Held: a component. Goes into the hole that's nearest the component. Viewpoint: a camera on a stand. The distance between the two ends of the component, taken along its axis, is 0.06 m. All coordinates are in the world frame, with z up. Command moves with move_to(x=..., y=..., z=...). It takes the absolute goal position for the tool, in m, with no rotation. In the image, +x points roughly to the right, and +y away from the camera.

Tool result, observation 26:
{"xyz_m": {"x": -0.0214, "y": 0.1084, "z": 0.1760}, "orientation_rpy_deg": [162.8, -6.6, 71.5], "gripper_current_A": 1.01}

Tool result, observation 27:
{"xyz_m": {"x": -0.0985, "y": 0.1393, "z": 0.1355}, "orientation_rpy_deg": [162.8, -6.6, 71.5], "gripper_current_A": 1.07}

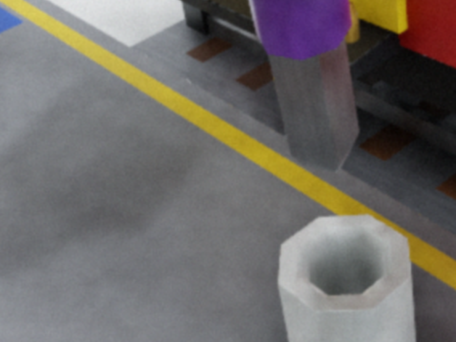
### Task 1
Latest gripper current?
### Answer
1.07 A
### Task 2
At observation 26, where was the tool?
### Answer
{"x": -0.0214, "y": 0.1084, "z": 0.1760}
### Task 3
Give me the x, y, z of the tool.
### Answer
{"x": -0.0985, "y": 0.1393, "z": 0.1355}
